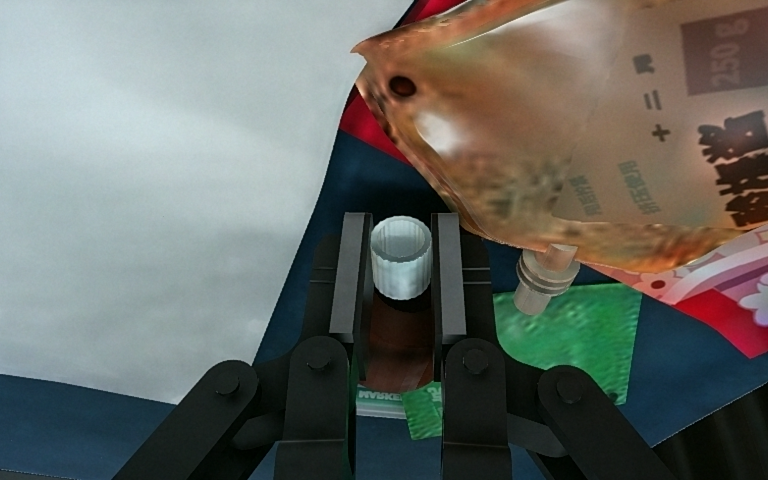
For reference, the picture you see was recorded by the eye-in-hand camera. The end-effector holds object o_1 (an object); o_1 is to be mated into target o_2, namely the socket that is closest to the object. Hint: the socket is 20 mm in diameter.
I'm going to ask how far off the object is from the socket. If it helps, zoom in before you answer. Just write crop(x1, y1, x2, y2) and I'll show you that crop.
crop(300, 180, 480, 360)
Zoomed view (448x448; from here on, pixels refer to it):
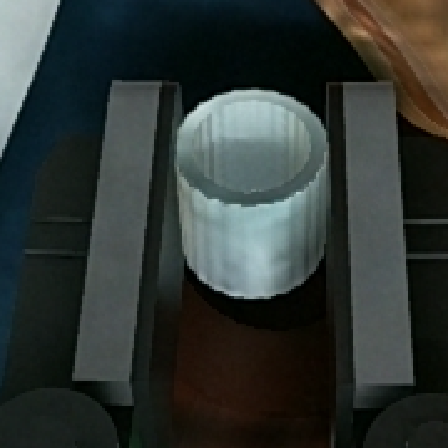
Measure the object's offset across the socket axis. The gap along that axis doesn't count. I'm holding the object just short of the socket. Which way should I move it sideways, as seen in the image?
Right.
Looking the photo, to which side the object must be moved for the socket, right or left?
Right
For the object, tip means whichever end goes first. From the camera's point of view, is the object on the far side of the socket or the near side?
The near side
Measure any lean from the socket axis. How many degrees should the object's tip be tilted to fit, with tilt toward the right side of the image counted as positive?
-12.4°
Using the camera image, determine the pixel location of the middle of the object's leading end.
[253, 242]
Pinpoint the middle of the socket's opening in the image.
[266, 254]
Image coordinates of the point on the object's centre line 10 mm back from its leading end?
[252, 185]
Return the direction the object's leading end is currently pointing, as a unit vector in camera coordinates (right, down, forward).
[0.04, 0.64, 0.77]
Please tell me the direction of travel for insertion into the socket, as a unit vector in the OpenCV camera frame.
[-0.18, 0.62, 0.76]
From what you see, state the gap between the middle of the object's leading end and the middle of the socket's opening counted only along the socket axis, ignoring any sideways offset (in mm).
5.5
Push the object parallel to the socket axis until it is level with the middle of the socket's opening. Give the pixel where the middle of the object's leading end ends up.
[243, 271]
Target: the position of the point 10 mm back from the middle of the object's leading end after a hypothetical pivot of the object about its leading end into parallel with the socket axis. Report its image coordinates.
[273, 187]
